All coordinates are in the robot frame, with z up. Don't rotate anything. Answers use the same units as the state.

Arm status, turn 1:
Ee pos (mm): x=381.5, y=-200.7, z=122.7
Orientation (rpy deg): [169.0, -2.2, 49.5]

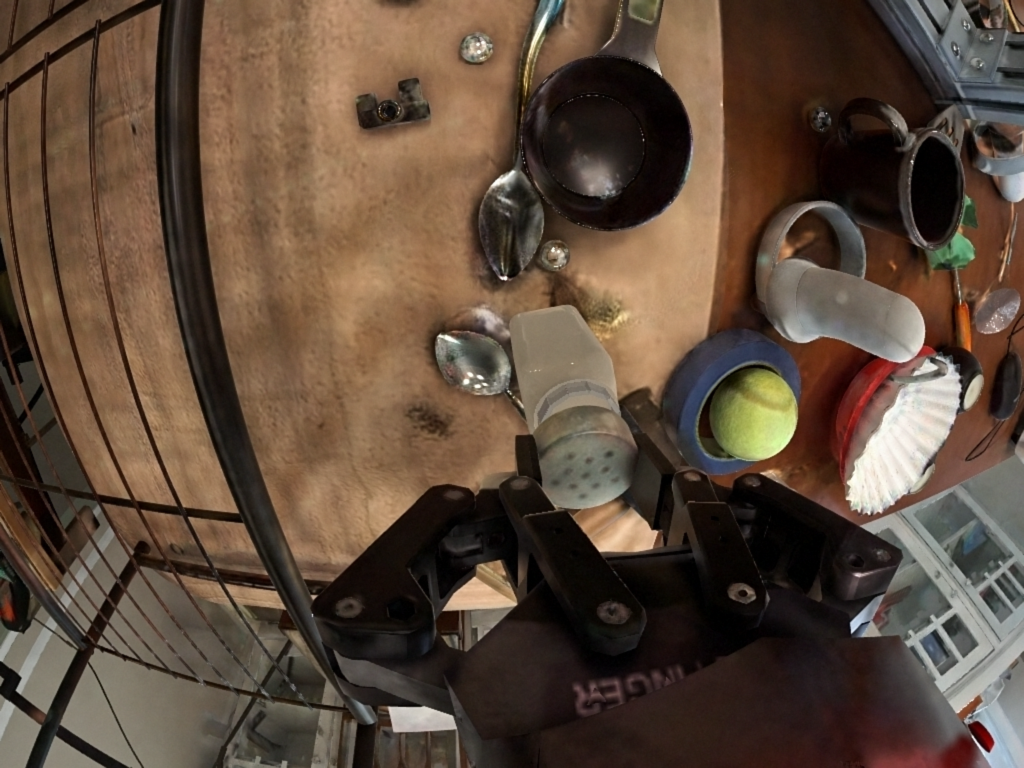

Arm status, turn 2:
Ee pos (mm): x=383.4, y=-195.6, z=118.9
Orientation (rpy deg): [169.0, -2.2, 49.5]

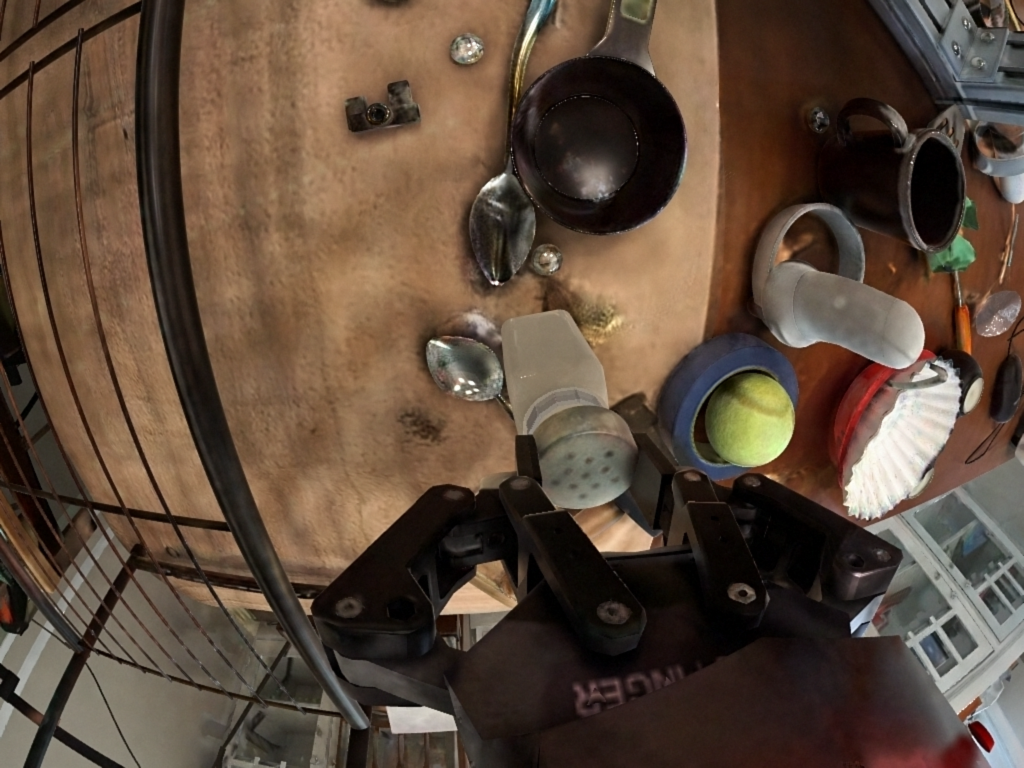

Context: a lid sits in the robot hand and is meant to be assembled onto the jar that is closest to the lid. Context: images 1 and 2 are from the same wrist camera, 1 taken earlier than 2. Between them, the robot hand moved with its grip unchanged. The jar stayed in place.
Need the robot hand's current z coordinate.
118.9
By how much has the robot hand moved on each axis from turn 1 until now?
x=1.9, y=5.1, z=-3.8
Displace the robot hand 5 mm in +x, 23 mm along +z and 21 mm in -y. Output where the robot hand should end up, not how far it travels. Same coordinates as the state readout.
x=388.4, y=-216.6, z=141.9
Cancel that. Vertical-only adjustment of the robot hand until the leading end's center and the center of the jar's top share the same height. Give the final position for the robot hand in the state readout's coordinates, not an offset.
x=383.4, y=-195.6, z=108.6
